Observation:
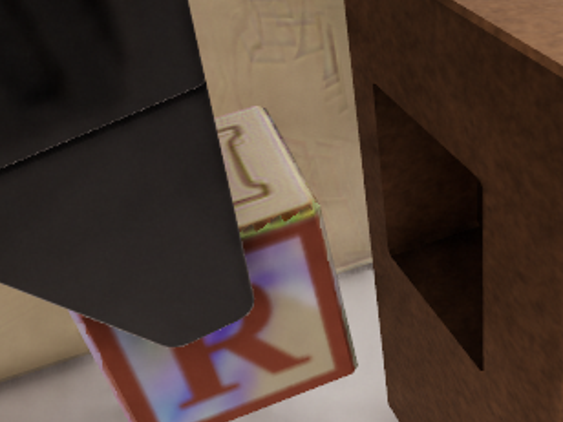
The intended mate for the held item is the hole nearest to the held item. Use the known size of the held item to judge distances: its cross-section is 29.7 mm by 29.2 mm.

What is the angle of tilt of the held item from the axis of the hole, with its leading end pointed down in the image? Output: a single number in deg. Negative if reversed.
-1
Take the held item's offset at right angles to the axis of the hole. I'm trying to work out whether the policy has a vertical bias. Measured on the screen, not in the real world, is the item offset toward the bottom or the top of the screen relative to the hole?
Top
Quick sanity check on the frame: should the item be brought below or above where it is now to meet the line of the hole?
Below
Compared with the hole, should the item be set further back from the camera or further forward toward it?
Further forward
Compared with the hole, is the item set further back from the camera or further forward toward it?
Further back
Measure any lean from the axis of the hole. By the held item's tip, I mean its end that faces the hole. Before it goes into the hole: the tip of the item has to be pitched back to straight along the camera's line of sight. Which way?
Away from the lens
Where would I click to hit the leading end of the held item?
[312, 234]
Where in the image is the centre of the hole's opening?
[426, 224]
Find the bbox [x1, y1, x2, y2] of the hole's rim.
[372, 81, 483, 374]
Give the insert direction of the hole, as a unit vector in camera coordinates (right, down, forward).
[0.90, -0.30, 0.33]
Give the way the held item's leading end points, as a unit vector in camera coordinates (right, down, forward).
[0.92, -0.32, 0.23]
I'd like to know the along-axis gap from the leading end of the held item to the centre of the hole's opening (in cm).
1.62 cm
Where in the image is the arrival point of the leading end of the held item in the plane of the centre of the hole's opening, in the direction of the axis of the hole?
[414, 202]
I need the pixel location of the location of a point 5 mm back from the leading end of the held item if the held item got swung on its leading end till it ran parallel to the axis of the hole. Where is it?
[278, 245]
